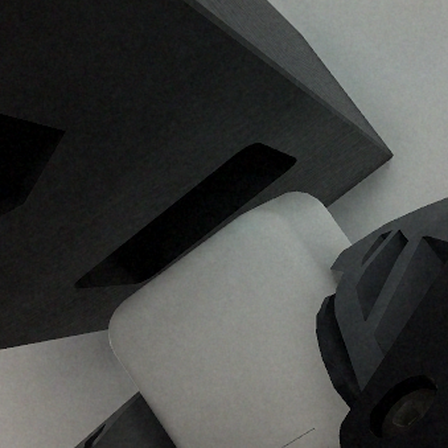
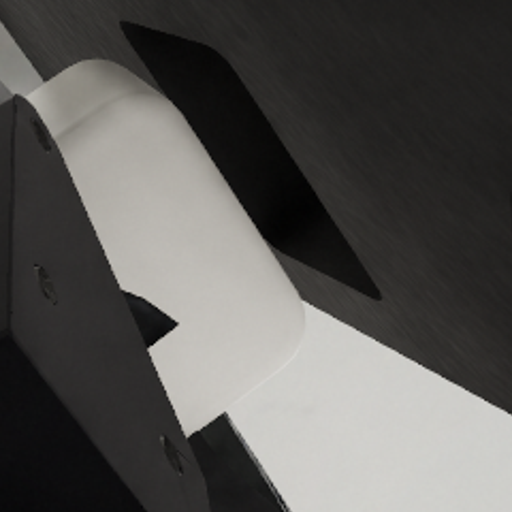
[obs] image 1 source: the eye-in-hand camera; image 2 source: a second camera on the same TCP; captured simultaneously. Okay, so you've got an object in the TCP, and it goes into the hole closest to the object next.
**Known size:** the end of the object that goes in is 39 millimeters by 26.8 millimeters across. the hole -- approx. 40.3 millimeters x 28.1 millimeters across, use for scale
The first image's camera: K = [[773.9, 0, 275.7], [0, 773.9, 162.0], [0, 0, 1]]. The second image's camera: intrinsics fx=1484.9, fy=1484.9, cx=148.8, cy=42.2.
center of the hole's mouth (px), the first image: x=191, y=220
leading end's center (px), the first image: x=203, y=246
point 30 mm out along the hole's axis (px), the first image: x=286, y=364
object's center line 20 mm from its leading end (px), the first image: x=268, y=341
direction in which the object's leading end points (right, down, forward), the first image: [-0.57, -0.81, 0.09]
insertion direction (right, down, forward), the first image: [-0.56, -0.79, 0.27]
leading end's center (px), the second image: x=214, y=182
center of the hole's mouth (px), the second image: x=247, y=158
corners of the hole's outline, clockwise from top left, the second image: x=111, y=16, x=221, y=49, x=390, y=308, x=269, y=246
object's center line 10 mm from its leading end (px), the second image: x=146, y=230
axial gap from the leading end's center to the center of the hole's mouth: 5 mm
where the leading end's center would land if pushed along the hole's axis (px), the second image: x=245, y=154
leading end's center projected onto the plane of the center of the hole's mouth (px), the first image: x=187, y=223
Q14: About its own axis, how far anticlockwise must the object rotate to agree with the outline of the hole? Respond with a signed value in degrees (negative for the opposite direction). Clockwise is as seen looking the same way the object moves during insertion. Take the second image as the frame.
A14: -6
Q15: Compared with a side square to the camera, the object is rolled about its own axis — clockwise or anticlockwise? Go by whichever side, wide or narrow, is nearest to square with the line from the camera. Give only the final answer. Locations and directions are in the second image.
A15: clockwise
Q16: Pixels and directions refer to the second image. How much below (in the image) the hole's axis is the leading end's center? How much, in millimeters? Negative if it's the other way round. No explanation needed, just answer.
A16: -1
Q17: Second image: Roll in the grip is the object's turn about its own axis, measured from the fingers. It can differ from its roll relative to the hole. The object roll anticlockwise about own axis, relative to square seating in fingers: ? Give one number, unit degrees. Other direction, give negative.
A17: +7
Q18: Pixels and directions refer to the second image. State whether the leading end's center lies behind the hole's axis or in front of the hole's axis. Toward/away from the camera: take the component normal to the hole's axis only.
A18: in front
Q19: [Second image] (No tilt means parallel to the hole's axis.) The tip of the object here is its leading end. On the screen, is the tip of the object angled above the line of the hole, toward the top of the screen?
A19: No
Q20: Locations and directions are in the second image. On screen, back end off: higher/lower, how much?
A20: Higher, 7°
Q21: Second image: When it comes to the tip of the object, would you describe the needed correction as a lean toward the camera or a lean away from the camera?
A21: Away
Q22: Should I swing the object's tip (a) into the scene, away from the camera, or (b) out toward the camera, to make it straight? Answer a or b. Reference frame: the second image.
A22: a
